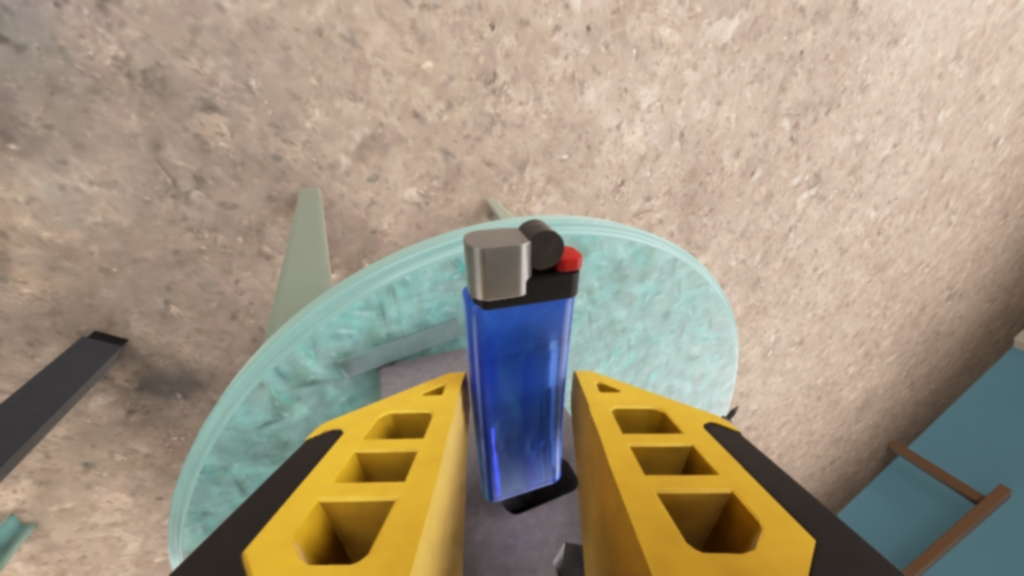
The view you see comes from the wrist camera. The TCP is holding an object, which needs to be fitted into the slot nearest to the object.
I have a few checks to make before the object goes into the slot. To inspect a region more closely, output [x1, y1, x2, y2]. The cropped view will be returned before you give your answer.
[310, 156, 730, 576]
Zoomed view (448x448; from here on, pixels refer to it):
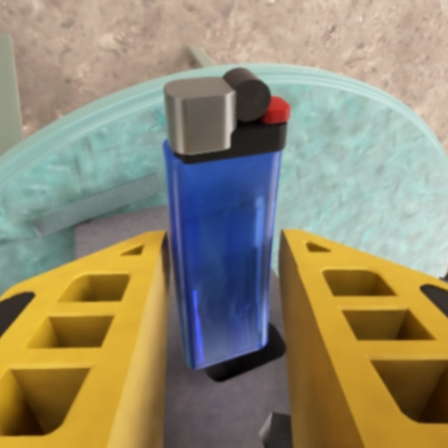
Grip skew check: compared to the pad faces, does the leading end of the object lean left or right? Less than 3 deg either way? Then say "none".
none
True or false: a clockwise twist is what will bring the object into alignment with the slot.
False
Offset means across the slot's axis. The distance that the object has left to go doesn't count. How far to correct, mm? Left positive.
-5.9 mm
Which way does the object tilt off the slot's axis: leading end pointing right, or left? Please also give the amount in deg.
0.4 deg right
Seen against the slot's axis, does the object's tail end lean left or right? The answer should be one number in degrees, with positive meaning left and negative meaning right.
0.4
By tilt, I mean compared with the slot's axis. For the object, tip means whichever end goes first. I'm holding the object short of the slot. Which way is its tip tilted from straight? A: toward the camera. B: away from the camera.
B
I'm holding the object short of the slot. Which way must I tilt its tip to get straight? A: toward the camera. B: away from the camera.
A
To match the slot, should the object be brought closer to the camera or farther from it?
Farther
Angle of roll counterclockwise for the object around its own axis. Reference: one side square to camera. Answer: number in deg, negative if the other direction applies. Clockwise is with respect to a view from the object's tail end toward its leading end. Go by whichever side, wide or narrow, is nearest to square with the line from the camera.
17.3
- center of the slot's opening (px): (243, 350)
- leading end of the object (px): (224, 343)
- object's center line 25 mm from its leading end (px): (225, 283)
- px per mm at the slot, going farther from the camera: 2.9
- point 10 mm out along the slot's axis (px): (244, 330)
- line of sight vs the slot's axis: 34.3 deg
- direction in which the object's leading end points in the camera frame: [0.00, 0.88, 0.47]
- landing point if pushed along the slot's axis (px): (223, 370)
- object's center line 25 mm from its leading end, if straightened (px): (226, 281)
